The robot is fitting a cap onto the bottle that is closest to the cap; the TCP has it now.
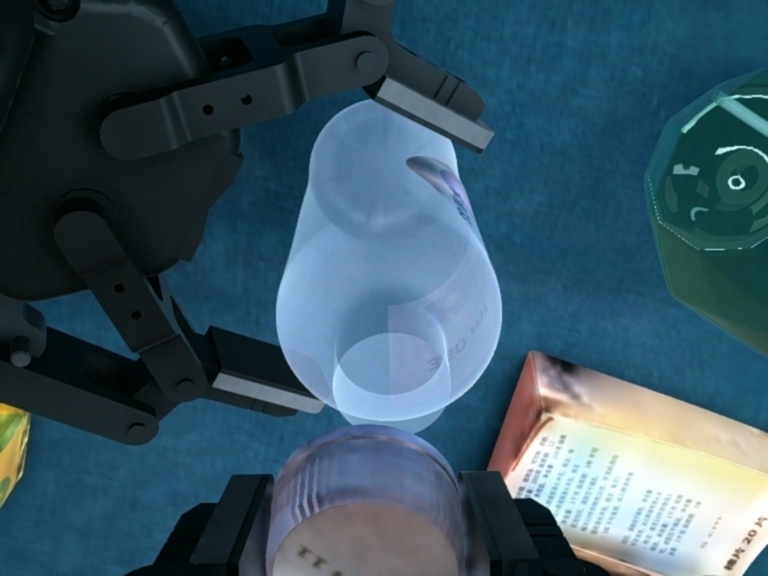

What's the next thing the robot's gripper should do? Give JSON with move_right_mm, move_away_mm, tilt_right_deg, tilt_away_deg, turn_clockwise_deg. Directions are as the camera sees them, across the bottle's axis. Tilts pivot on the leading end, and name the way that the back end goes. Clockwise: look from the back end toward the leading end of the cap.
{"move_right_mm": 5.8, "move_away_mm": -4.6, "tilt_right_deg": 0, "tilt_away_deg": -4, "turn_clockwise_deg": 0}
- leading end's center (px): [366, 501]
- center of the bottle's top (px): [391, 386]
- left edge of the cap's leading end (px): [272, 504]
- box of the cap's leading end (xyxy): [272, 423, 458, 572]
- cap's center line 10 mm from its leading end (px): [366, 540]
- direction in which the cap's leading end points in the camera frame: [-0.02, -0.43, 0.90]
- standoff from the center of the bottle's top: 0.0336 m
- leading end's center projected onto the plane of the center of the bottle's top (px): [365, 406]
